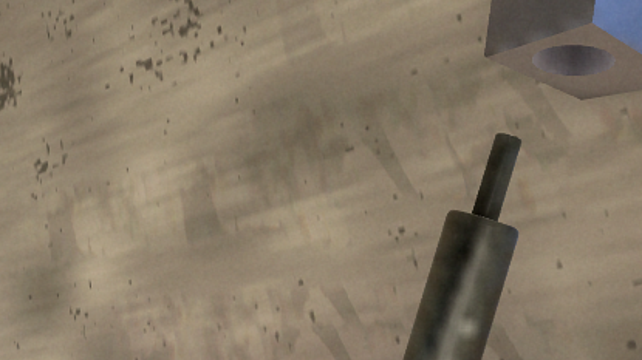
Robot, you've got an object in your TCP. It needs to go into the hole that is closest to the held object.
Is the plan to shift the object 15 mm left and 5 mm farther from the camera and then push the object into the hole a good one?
Not yet. That move goes the wrong way. Swing the object's back end 9 degrees right and 3 degrees farther from the camera, pivoting on its leading end. Move the object 15 mm right and 5 mm farther from the camera. Then push it straight in.
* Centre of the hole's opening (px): (572, 61)
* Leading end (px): (508, 137)
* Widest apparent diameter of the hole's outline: 83 px
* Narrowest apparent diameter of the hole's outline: 31 px
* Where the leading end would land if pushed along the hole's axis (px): (520, 52)
